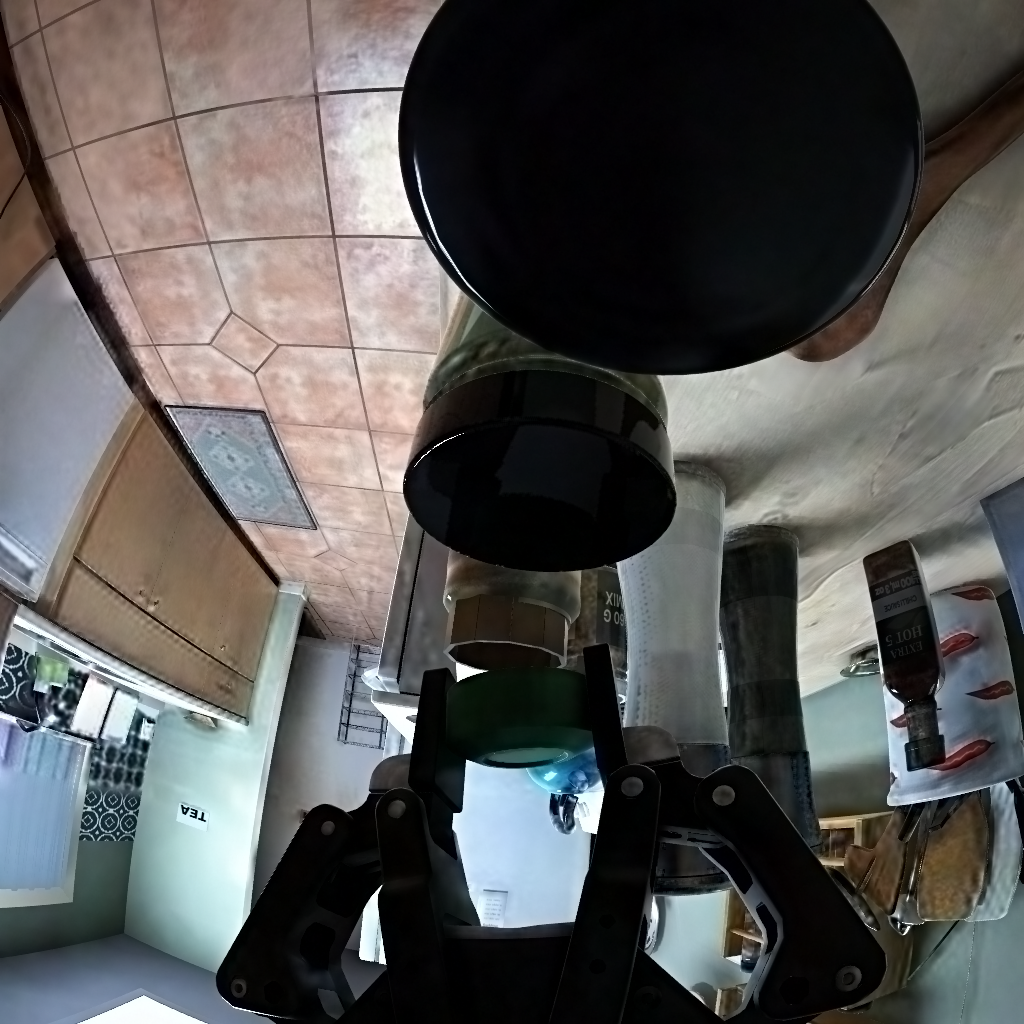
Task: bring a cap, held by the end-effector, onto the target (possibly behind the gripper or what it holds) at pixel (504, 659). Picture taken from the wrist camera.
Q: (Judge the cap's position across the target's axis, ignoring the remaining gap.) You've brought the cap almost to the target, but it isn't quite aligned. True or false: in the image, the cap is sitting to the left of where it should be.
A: False

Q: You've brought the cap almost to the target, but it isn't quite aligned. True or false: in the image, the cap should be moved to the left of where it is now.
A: True

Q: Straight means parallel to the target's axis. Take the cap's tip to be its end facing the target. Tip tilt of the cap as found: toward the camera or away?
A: As found, the tip is tilted 8.2° away from the camera.

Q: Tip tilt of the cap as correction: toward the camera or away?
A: As correction, the tip should be tilted 8.2° toward the camera.

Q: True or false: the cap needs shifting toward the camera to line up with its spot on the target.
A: False

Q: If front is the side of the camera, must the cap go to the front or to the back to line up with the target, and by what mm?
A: To the back, 2 mm.

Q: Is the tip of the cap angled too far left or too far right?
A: Too far left
